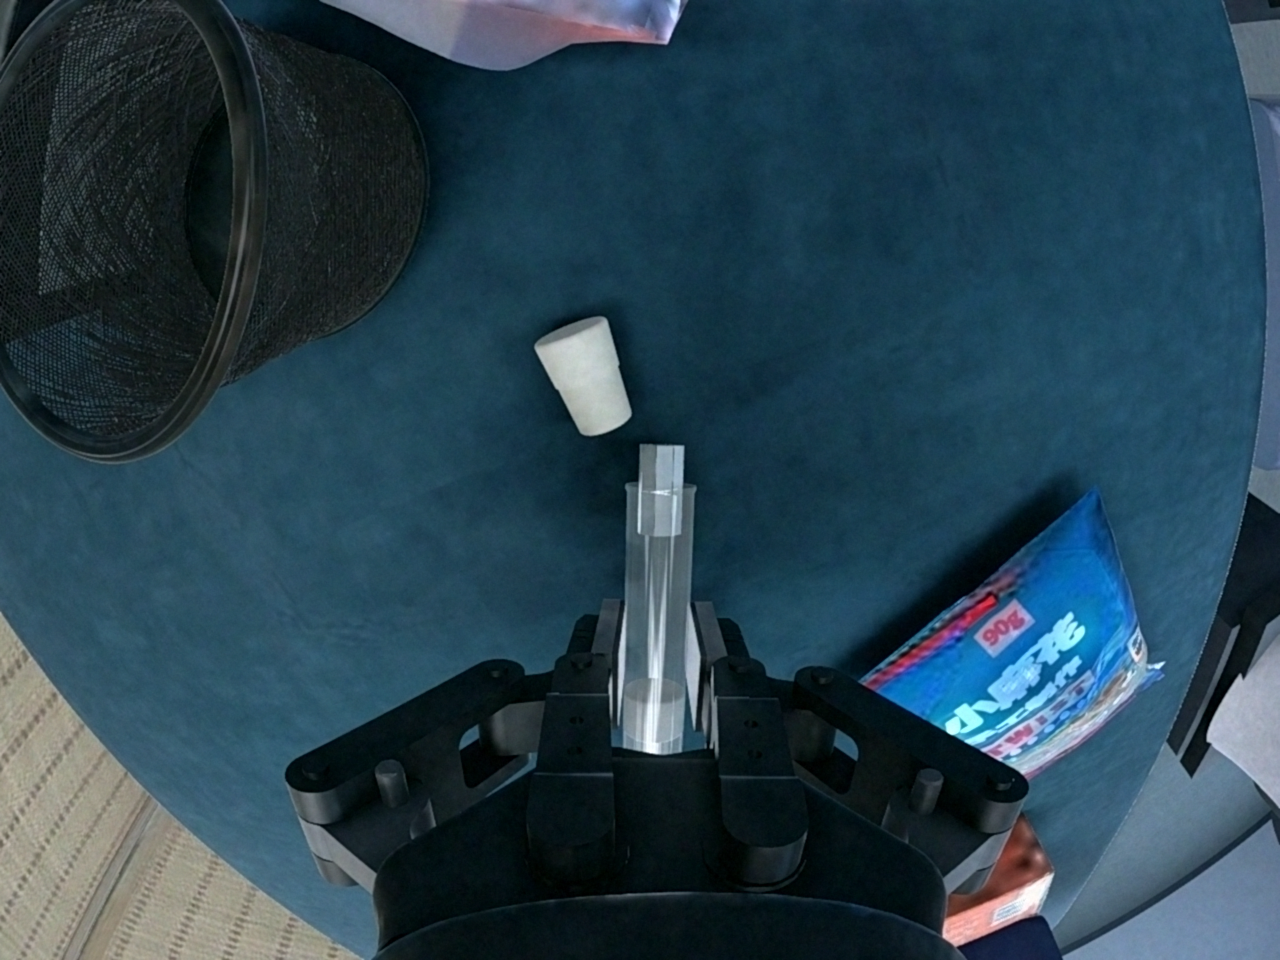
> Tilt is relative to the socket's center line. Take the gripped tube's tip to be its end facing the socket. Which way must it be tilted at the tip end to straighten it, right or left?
left

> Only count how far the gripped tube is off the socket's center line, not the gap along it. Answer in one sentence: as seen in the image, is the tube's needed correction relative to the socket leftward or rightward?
Its needed correction is leftward.

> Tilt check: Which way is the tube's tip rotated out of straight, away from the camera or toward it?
The tip is rotated 20° away from the camera.
